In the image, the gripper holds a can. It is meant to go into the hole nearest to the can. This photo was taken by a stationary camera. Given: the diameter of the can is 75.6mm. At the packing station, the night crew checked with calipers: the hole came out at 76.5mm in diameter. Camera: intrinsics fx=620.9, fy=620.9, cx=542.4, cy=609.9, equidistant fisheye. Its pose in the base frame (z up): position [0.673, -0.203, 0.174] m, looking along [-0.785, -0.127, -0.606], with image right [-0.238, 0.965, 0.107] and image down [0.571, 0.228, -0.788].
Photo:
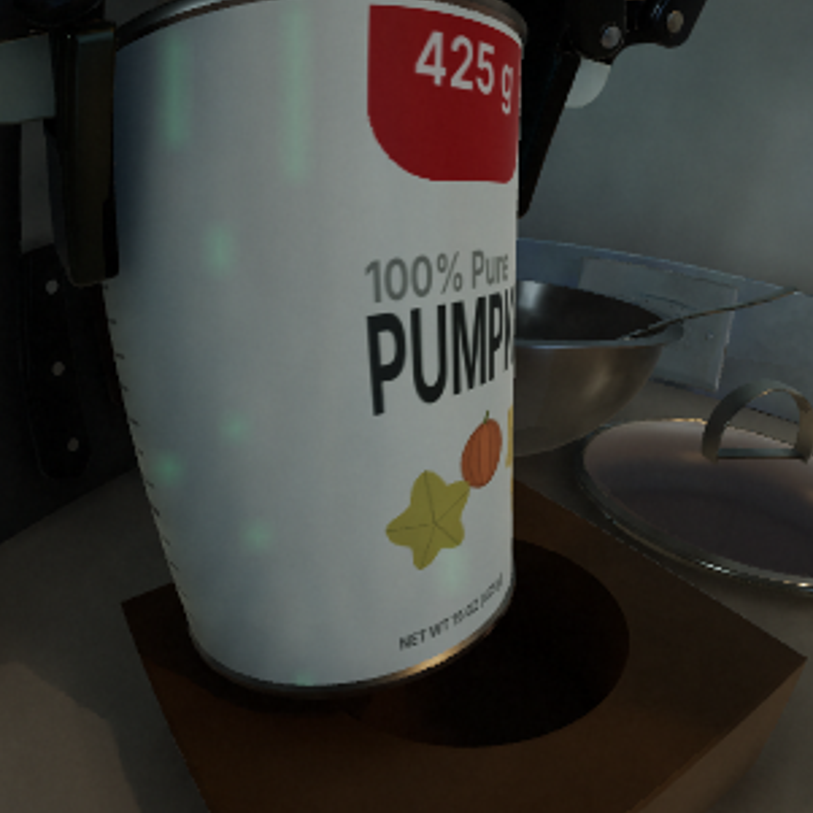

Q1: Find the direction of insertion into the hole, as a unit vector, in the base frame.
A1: [0.00, 0.00, -1.00]
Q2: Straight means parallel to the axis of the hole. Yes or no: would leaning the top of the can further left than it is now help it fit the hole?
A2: no
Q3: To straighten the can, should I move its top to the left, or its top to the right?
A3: Top to the right
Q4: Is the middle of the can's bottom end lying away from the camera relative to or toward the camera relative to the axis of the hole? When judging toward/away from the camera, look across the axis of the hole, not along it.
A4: away
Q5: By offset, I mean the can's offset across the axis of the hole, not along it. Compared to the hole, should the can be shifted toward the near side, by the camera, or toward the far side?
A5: Toward the near side, 5 mm.
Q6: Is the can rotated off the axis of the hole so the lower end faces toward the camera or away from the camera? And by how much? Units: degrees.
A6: 1° toward
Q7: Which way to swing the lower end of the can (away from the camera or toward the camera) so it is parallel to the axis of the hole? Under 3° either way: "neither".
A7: neither
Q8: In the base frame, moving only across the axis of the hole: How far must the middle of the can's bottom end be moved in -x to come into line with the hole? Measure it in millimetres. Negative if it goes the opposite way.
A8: 6
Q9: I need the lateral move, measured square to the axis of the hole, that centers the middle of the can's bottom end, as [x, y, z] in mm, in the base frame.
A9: [-6.3, 26.1, 0.0]
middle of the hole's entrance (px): (464, 617)
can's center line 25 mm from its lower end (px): (332, 481)
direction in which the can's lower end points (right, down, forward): [-0.03, 0.80, 0.60]
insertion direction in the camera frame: [-0.11, 0.79, 0.61]
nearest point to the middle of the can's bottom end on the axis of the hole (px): (465, 591)
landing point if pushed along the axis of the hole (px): (351, 607)
